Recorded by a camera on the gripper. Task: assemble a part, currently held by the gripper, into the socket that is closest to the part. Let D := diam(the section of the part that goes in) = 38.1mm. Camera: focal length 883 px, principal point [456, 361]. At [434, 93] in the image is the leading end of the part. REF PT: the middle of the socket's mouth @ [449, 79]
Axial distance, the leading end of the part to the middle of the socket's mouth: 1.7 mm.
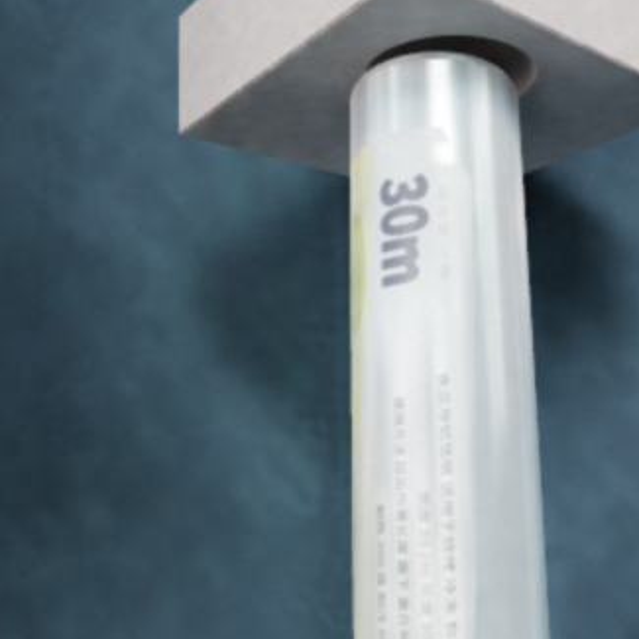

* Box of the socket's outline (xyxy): [363, 35, 536, 115]
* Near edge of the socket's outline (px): [448, 35]
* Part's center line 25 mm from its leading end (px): [437, 196]
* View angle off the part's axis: 59.8°
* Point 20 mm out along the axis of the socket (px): [453, 164]
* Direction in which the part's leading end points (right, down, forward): [-0.04, -0.97, 0.23]
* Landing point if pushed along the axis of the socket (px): [433, 86]
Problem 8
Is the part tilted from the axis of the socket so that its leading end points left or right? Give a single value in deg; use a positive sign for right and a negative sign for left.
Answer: 0.4
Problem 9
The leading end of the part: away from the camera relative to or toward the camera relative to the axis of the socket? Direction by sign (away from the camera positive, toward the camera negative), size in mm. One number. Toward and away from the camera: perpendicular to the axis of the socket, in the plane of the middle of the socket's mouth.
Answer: 3.4
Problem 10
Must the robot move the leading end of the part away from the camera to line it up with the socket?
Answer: No
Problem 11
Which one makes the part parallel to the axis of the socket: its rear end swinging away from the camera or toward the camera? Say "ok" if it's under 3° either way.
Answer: Away
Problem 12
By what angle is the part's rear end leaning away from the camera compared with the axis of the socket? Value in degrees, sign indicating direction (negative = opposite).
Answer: -5.0
